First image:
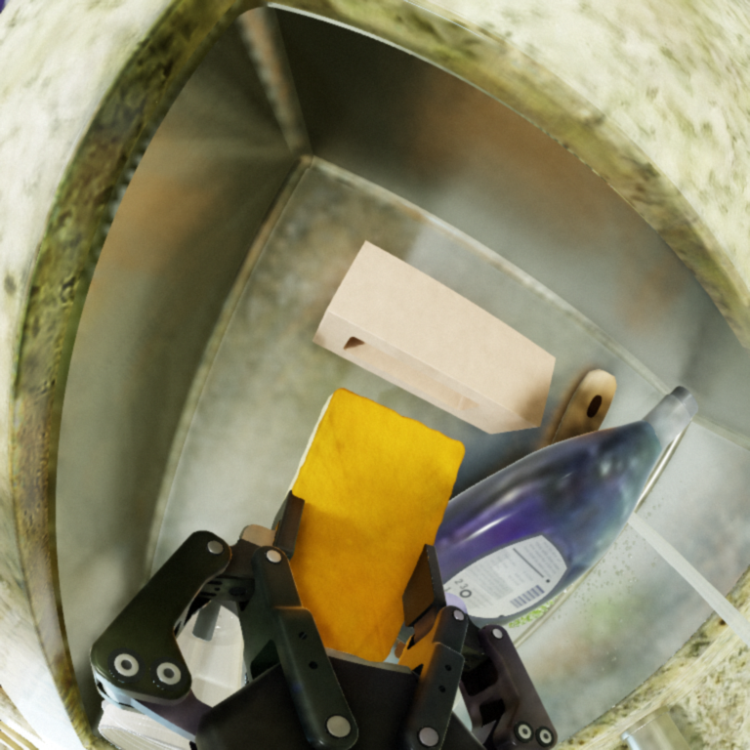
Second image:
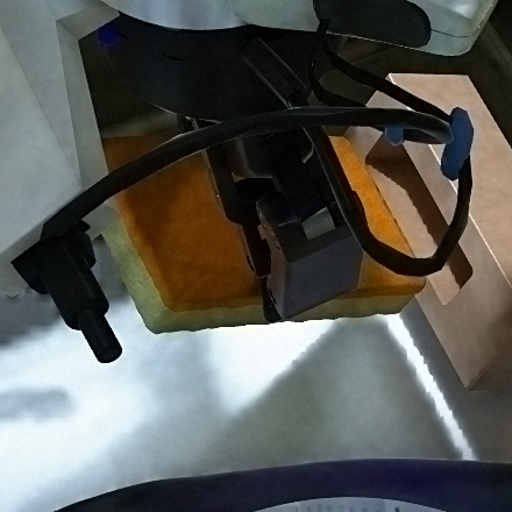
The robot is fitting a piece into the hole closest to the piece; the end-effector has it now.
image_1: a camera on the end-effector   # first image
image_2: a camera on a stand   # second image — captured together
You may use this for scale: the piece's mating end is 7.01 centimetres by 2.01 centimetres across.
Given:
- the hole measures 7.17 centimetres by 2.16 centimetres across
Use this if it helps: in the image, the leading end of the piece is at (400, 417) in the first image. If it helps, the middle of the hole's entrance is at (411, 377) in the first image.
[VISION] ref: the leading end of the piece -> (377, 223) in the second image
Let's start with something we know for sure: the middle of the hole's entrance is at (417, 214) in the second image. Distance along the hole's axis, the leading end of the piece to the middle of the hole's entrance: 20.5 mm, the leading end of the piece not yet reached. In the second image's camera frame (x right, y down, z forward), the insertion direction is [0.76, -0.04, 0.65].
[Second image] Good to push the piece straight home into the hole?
Not yet. Move the piece 3.1 mm toward the top of the picture and 0.8 mm further from the camera. Then guide it straight in.
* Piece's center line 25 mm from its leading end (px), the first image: (382, 466)
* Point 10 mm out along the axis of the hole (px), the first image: (404, 395)
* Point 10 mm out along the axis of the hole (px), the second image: (397, 214)
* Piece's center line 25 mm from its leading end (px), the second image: (325, 225)
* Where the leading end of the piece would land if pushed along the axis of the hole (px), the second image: (419, 222)
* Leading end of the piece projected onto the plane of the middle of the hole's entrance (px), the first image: (415, 380)
